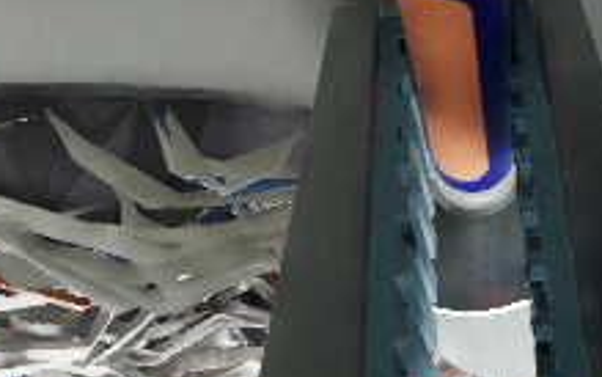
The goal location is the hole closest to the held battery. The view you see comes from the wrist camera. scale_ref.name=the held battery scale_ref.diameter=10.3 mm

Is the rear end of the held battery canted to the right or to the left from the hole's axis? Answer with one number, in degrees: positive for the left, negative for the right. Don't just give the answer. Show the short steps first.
Leading end at [476, 173]
30 mm back along its center line: [457, 32]
If it were straight, that would be at [433, 47]
The difference has a component of 28.0 px to the right
At about 10.29 px/mm, that's 28.0 / 10.29 = 2.7 mm
Its rear end leans asin(2.7 / 30) = 5° that way, so its leading end points to the left
Final answer: -5
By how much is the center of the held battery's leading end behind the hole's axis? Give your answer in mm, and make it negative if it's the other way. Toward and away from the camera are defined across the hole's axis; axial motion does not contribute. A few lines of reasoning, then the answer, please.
Leading end at [476, 173], hole at [476, 162]
Gap along the axis ≈ 0.5 mm
Pushed straight in, it lands at [477, 174]
Its miss has a component of 11.7 px toward the viewer
Scale that way ≈ 7.57 px/mm
Offset = 11.7 / 7.57 = 1.5 mm
Final answer: -1.5
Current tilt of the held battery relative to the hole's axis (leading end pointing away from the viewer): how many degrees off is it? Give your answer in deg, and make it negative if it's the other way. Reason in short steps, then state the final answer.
If it were straight, the held battery would be seen about 24° from end-on
It's seen about 26° from end-on
Its rear end leans 26 - 24 = 2° away from the viewer, so its leading end points toward the viewer
Final answer: -2
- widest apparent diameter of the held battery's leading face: 80 px
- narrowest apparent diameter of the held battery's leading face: 76 px
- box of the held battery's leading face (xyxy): [437, 136, 516, 213]
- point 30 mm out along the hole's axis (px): [433, 36]
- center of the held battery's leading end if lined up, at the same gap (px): [475, 161]
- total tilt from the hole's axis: 5°
